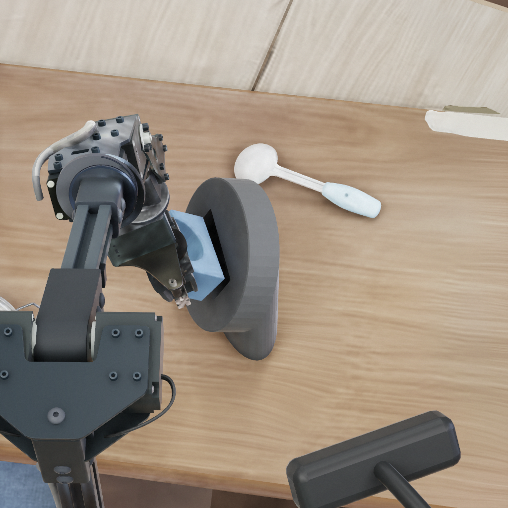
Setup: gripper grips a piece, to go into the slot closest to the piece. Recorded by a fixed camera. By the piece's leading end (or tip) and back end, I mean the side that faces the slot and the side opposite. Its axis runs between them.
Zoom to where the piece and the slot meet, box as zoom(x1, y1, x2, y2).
zoom(140, 160, 320, 340)
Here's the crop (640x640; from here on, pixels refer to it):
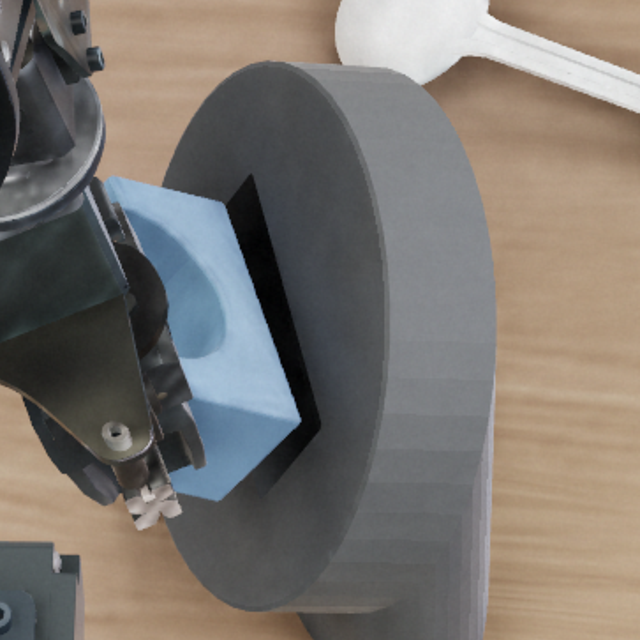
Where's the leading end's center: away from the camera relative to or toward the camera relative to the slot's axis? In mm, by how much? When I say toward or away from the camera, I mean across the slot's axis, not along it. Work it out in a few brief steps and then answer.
Leading end at (222, 351), slot at (256, 336)
Gap along the axis ≈ 9.1 mm
Pushed straight in, it lands at (260, 352)
Its miss has a component of 5.3 px toward the camera
Scale that way ≈ 2.18 px/mm
Offset = 5.3 / 2.18 = 2.4 mm
Answer: 2.4 mm toward
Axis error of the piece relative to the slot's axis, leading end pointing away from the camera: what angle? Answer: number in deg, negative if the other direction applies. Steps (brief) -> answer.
If it were straight, the piece would be seen about 63° from end-on
It's seen about 53° from end-on
Its back end leans 63 - 53 = 10° toward the camera, so its leading end points away from the camera
Answer: 10
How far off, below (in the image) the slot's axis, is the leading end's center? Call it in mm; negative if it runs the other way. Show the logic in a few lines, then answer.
Leading end at (222, 351), slot at (256, 336)
Gap along the axis ≈ 9.1 mm
Pushed straight in, it lands at (260, 352)
Its miss has a component of 16.6 px down in the image
Scale that way ≈ 4.75 px/mm
Offset = 16.6 / 4.75 = 3.5 mm
Answer: 3.5
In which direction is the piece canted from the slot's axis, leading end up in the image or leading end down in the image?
down
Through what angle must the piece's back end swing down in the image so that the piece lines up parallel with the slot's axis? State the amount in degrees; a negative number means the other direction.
12
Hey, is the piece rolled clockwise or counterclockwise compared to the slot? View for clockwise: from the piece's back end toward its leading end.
counterclockwise
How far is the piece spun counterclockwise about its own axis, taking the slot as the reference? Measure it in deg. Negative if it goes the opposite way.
8
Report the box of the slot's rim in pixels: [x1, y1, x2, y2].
[192, 167, 322, 506]
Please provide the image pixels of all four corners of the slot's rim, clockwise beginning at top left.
(250, 167), (322, 426), (261, 506), (192, 249)
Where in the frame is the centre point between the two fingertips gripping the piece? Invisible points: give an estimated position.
(136, 423)
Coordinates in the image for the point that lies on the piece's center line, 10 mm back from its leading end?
(186, 340)
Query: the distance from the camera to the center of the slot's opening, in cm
133.2 cm
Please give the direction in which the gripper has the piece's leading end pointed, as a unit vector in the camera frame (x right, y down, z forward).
[0.75, 0.23, 0.63]
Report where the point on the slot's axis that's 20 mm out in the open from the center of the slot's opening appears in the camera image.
(171, 333)
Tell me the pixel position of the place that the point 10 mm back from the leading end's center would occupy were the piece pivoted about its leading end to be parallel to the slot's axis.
(180, 350)
